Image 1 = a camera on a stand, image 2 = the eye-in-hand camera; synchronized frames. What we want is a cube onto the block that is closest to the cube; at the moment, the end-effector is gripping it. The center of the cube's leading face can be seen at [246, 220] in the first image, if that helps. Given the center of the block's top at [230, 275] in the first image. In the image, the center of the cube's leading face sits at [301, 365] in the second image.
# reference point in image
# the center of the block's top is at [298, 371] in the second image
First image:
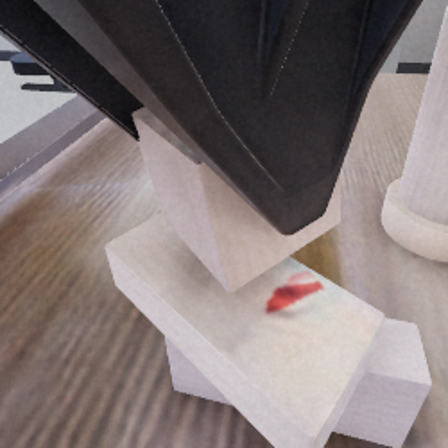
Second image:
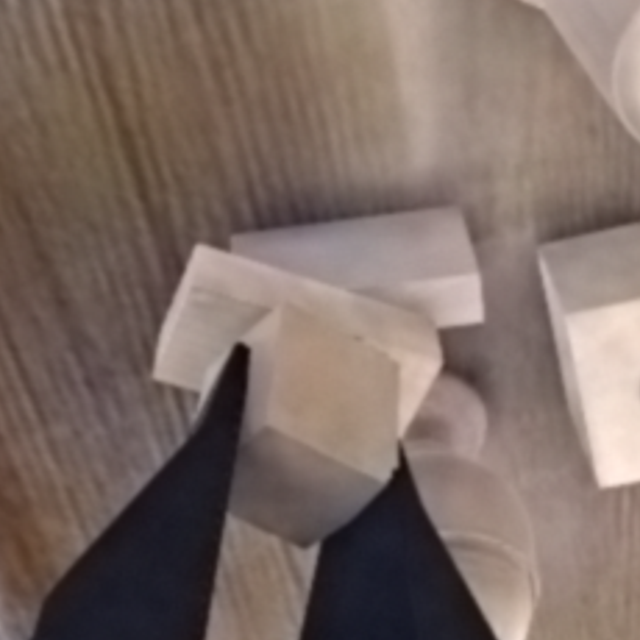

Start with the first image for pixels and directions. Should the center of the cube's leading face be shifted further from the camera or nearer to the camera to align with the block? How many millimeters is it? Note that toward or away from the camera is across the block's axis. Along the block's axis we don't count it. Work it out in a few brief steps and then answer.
The first image: leading end at [246, 220], block at [230, 275]
The second image: leading end at [301, 365], block at [298, 371]
Let g be the gap along the axis, d the offset away from the first image's camera, and s the offset to the right in the first image
s ≈ 3.8 mm
In the first image it looks 12.1 mm out along the axis: 0.67 g + 0.74 d - 0.03 s = 12.1
In the second image it looks -1.2 mm out along the axis: 0.67 g - 0.69 d - 0.26 s = -1.2
Solving: g = 8.6 mm, d = 8.7 mm
Final answer: 8.7 mm nearer
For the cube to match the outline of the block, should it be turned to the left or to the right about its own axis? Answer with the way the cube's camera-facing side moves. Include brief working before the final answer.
Across its leading end, its midline runs from [193, 253] to [292, 192]
Matched to the block, that would run from [202, 260] to [283, 187]
So it's rolled about 12° to the left
Final answer: Right
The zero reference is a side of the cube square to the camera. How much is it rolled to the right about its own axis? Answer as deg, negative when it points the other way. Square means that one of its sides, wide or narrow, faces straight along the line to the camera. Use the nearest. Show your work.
Across its leading end, its midline runs from [193, 253] to [292, 192]
Square to the camera, that would run from [186, 232] to [307, 209]
So it's rolled about 29° to the right
Final answer: +29
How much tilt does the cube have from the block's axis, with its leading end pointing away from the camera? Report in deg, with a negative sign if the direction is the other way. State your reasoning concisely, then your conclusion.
Leading end at [246, 220]
10 mm back along its center line: [240, 187]
If it were straight, that would be at [246, 185]
The difference has a component of 1.5 px nearer to the camera
At about 2.55 px/mm, that's 1.5 / 2.55 = 0.6 mm
Its rear end leans asin(0.6 / 10) = 3° that way, so its leading end points further from the camera
Final answer: +3
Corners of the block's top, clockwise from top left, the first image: [102, 244], [190, 195], [392, 315], [311, 441]
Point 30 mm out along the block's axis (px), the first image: [227, 159]
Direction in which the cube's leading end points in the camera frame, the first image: [0.18, 0.83, 0.54]
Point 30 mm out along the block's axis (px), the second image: [300, 477]
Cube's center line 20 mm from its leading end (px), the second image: [290, 444]
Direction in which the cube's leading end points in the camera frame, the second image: [0.13, -0.57, 0.81]
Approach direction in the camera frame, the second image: [0.01, -0.48, 0.88]
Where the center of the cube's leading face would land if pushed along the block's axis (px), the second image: [300, 338]
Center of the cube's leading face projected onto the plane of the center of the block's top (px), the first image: [246, 248]
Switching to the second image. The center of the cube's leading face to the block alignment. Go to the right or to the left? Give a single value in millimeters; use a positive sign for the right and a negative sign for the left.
-0.6
